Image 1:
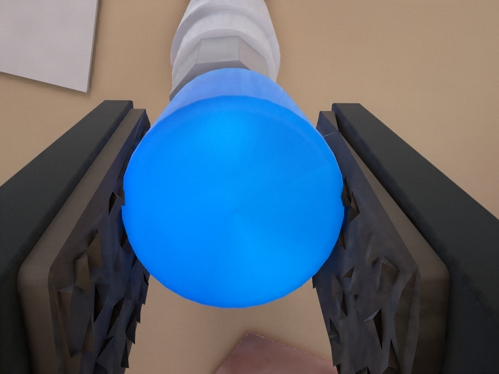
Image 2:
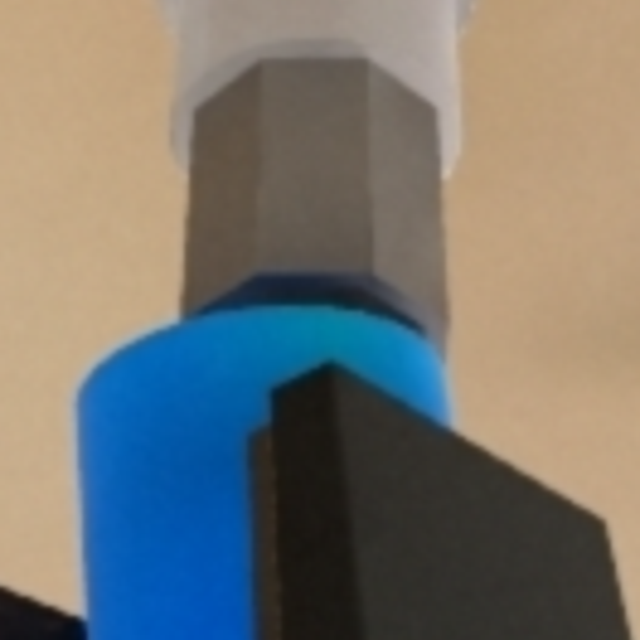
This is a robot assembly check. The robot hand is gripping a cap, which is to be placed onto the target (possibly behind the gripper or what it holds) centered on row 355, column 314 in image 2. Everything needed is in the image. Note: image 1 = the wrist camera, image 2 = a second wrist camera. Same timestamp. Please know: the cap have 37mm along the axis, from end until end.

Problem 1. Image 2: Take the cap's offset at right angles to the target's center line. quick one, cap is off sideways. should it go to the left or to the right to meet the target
to the right
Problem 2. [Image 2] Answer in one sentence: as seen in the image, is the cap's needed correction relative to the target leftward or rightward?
Its needed correction is rightward.
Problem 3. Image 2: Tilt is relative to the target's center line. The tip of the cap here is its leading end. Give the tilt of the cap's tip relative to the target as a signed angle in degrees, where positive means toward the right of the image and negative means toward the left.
-7°
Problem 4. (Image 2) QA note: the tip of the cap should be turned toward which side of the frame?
Right
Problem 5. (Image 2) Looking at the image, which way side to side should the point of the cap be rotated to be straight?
Right
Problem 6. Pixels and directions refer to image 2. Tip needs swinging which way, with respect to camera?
Away from the camera.
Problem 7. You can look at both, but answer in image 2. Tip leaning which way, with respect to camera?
Toward the camera.
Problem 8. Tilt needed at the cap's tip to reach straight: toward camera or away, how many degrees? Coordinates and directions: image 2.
Away, 9°
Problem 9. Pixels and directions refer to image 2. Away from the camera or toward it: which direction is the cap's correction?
Away from the camera.
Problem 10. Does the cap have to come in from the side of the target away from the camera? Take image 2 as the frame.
No
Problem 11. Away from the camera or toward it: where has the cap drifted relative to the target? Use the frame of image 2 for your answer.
Toward it
